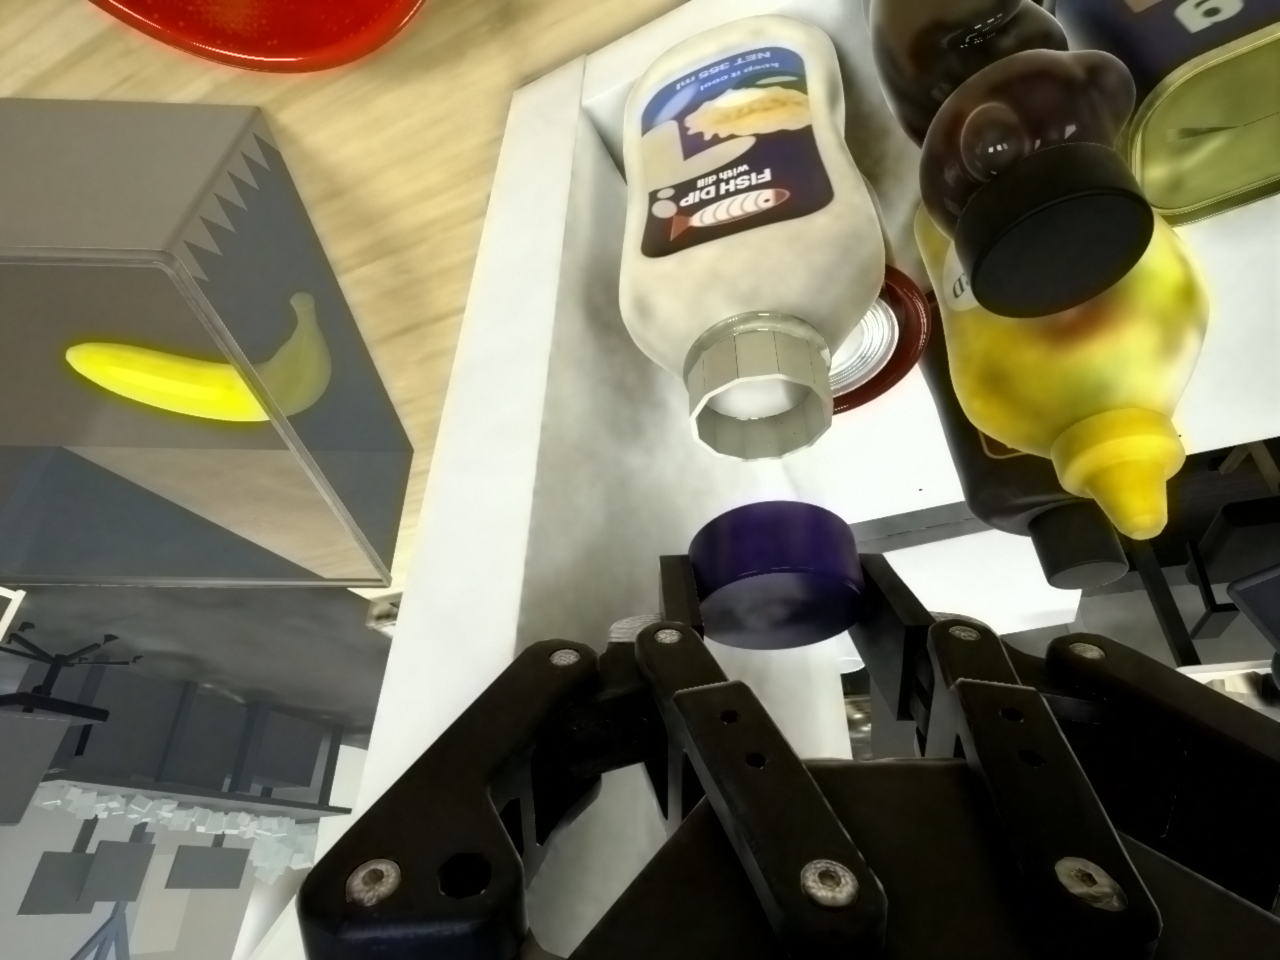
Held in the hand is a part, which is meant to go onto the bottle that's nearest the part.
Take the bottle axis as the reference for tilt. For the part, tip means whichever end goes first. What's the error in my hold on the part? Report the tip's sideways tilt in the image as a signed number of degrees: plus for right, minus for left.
-2°

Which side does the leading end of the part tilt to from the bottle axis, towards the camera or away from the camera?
away

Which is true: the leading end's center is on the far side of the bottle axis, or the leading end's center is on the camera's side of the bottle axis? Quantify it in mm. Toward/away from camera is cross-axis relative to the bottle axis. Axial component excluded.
11.6 mm to the far side

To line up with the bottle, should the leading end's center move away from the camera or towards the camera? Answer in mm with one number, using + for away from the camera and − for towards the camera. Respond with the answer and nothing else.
-11.6
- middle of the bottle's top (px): (760, 422)
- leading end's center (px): (768, 549)
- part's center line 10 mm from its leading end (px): (773, 585)
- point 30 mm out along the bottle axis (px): (772, 526)
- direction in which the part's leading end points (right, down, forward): [-0.01, -0.79, 0.61]
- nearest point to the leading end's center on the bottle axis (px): (772, 526)
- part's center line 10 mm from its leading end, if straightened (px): (772, 587)
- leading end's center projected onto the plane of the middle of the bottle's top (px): (757, 448)
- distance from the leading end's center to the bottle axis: 11.7 mm
